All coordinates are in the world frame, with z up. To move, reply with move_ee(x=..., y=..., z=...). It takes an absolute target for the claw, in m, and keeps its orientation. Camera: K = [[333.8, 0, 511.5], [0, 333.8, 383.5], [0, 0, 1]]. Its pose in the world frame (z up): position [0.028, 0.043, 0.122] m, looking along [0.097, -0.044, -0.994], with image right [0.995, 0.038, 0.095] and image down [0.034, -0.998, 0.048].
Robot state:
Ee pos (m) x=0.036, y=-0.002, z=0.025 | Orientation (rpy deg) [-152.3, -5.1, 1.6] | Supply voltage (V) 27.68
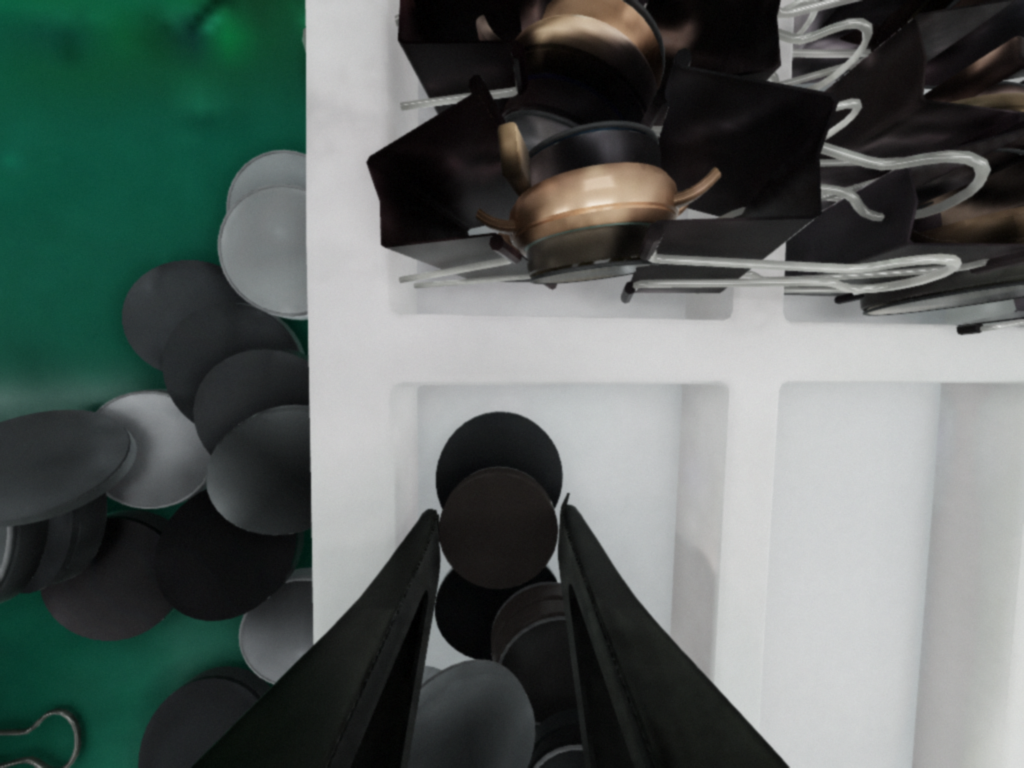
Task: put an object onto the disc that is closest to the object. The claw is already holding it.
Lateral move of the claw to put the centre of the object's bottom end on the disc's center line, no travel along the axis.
move_ee(x=0.036, y=0.010, z=0.025)
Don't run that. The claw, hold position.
move_ee(x=0.036, y=-0.002, z=0.025)
